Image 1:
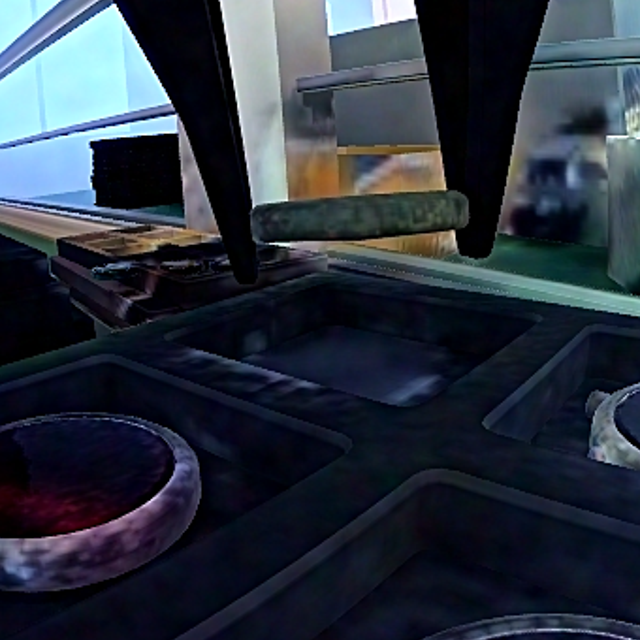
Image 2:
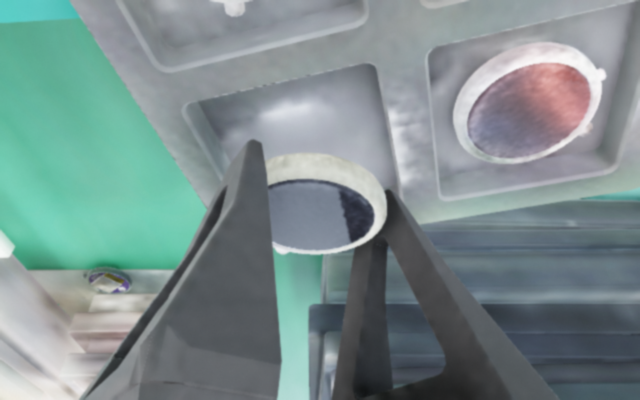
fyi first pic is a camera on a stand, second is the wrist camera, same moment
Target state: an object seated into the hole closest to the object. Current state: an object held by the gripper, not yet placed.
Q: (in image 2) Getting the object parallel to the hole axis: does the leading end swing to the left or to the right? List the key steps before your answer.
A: Leading end at (311, 197)
10 mm back along its center line: (309, 224)
If it were straight, that would be at (311, 222)
The difference has a component of 1.4 px to the left
At about 3.4 px/mm, that's 1.4 / 3.4 = 0.4 mm
Its tail end leans asin(0.4 / 10) = 2° that way, so its leading end points to the right
=> left

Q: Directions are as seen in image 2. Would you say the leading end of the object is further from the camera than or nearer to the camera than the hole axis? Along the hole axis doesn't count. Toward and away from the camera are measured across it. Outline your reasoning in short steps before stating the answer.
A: Image 2: leading end at (311, 197), hole at (303, 162)
Image 1: leading end at (360, 237), hole at (358, 327)
Let g be the gap along the axis, d the offset away from image 2's camera, and s the offset to the right in image 2
s ≈ 2.6 mm
In image 2 it looks 10.6 mm out along the axis: 0.68 g + 0.73 d - 0.01 s = 10.6
In image 1 it looks 18.2 mm out along the axis: 0.96 g + 0.23 d - 0.18 s = 18.2
Solving: g = 20.5 mm, d = -4.6 mm
=> nearer

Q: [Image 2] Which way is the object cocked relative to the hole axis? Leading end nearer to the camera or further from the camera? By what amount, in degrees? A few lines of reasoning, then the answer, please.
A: Leading end at (311, 197)
10 mm back along its center line: (309, 224)
If it were straight, that would be at (311, 222)
The difference has a component of 2.5 px further from the camera
At about 2.17 px/mm, that's 2.5 / 2.17 = 1.2 mm
Its tail end leans asin(1.2 / 10) = 7° that way, so its leading end points nearer to the camera
=> nearer, 7°
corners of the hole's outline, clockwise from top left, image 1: (156, 336), (328, 282), (546, 315), (411, 409)
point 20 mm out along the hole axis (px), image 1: (356, 236)
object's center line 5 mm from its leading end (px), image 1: (358, 213)
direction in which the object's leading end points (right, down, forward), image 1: [0.09, 0.99, 0.12]
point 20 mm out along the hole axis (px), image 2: (302, 205)
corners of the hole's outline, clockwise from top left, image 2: (178, 105), (377, 60), (404, 208), (253, 233)
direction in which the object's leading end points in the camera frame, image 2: [0.04, -0.81, 0.59]
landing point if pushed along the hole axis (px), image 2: (311, 152)
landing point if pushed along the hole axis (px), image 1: (362, 334)

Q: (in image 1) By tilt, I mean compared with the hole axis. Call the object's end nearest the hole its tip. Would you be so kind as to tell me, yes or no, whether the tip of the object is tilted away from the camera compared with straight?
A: No

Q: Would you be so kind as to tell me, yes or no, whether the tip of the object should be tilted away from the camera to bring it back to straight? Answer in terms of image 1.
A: Yes
